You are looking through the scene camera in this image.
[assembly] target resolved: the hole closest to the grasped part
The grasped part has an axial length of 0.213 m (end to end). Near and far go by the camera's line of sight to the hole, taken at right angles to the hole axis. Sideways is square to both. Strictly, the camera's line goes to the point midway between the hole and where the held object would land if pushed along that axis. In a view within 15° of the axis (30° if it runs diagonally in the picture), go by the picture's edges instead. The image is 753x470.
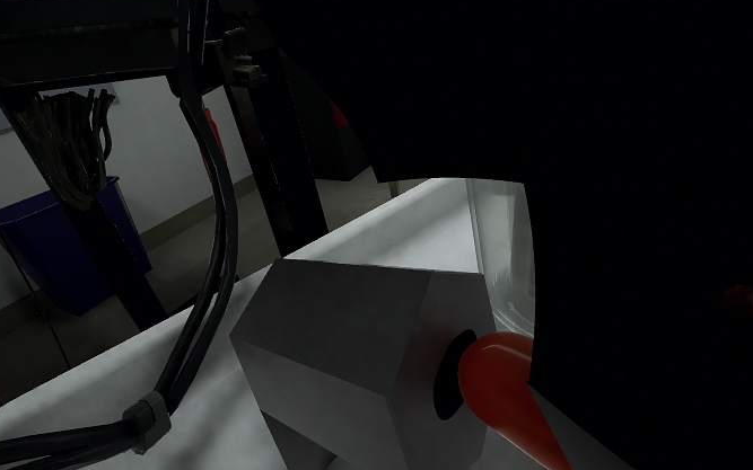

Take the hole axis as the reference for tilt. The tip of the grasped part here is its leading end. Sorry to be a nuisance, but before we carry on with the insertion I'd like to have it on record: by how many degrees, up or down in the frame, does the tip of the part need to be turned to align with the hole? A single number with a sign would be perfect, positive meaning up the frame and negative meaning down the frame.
-15°
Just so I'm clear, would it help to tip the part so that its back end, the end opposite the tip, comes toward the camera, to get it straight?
No
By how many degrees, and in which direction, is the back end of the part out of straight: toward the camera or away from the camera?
10°, toward the camera
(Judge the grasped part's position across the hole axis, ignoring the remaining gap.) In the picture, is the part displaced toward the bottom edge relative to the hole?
No
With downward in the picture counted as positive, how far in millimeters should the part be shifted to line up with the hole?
+3 mm
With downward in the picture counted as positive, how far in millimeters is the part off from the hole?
-3 mm
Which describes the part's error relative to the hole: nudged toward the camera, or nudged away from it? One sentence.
It's nudged away from the camera.
